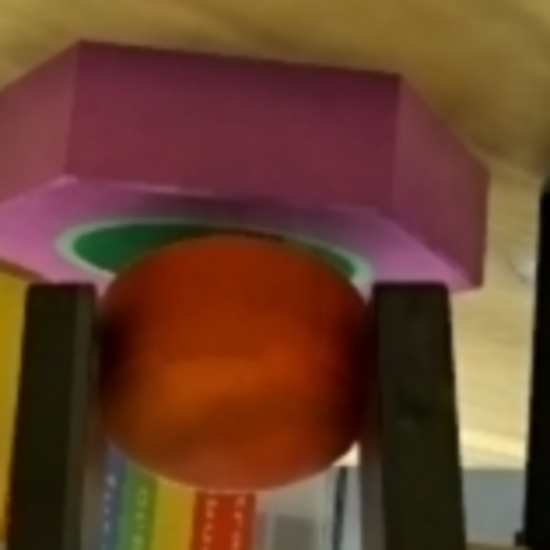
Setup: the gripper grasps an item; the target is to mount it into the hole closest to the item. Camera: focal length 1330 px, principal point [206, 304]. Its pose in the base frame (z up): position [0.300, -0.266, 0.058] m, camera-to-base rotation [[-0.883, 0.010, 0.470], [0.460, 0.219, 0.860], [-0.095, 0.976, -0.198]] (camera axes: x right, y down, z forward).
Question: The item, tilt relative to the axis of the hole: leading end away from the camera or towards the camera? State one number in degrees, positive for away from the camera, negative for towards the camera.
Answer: 28

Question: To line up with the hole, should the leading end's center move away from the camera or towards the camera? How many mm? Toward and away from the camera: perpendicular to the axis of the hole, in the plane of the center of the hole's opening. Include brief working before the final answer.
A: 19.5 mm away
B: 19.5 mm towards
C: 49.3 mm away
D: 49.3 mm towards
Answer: Leading end at [233, 323], hole at [213, 262]
Gap along the axis ≈ 11.1 mm
Pushed straight in, it lands at [242, 224]
Its miss has a component of 40.4 px towards the camera
Scale that way ≈ 2.07 px/mm
Offset = 40.4 / 2.07 = 19.5 mm
So: A

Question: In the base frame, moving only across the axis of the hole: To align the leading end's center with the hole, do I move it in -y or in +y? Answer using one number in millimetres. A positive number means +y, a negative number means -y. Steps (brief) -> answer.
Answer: Move right ≈ -3.0 mm, along [-0.88, 0.47, 0.00]
Move away from the camera ≈ 19.5 mm, along [0.47, 0.88, 0.00]
y: -3.0 × 0.47 + 19.5 × 0.88 = 15.8 mm
So: 15.8

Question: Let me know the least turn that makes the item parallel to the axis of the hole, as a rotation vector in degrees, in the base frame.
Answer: [-23, 15, 0]

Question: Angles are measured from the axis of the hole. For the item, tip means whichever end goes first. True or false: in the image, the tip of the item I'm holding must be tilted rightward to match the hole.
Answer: True

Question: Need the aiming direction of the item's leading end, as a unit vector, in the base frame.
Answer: [0.24, 0.39, -0.89]
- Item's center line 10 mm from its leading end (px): [230, 399]
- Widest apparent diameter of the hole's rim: 284 px
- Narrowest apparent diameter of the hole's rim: 66 px
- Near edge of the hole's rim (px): [215, 226]
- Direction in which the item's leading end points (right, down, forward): [0.05, -0.78, 0.63]
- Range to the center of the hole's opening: 16.6 cm
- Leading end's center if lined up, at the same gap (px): [205, 350]
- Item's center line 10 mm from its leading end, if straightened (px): [225, 415]
